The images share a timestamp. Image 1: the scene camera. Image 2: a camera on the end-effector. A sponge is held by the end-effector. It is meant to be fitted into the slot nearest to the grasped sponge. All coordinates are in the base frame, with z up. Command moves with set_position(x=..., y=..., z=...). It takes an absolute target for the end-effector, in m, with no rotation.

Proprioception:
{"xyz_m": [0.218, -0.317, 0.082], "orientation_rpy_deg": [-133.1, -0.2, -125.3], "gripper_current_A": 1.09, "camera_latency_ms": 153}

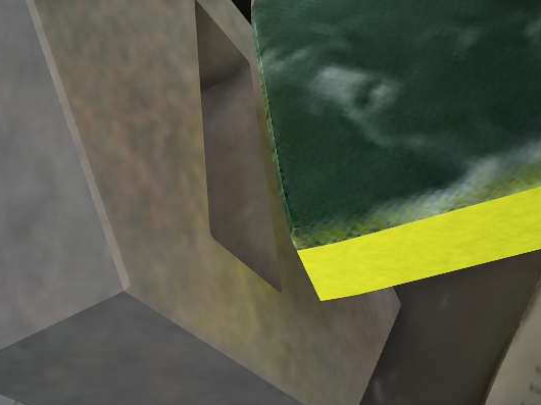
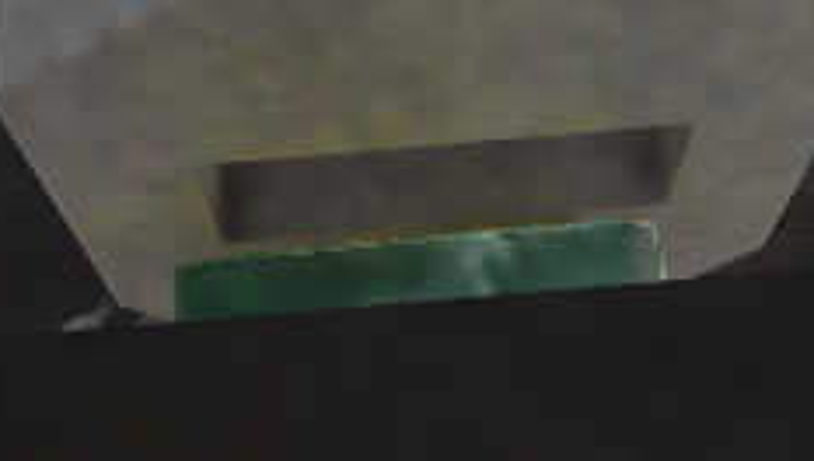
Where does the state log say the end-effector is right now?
[0.218, -0.317, 0.082]

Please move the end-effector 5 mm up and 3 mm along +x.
set_position(x=0.221, y=-0.317, z=0.087)

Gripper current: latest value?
1.09 A
